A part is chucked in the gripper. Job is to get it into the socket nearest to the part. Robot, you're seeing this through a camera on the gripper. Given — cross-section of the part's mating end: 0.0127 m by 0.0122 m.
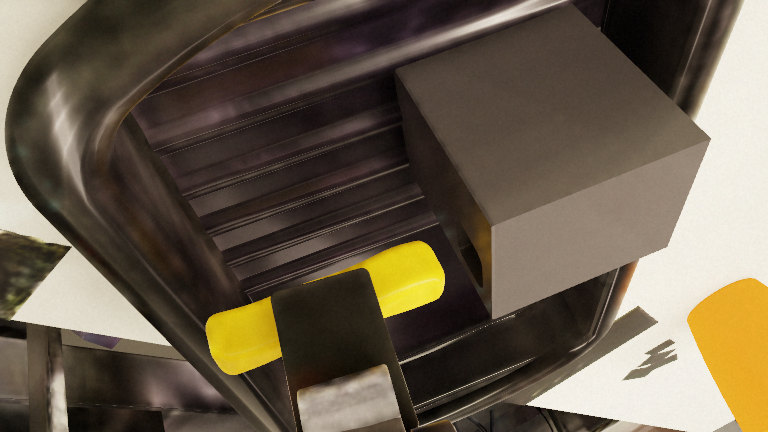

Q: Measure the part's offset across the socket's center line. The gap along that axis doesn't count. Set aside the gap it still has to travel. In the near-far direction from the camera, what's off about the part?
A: It's too near the camera.
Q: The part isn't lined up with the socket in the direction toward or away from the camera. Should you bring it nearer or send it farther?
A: Farther
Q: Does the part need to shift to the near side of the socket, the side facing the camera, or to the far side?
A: far
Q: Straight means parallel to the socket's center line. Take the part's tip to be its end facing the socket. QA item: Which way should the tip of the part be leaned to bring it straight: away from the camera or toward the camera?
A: The tip should be leaned 4° toward the camera.
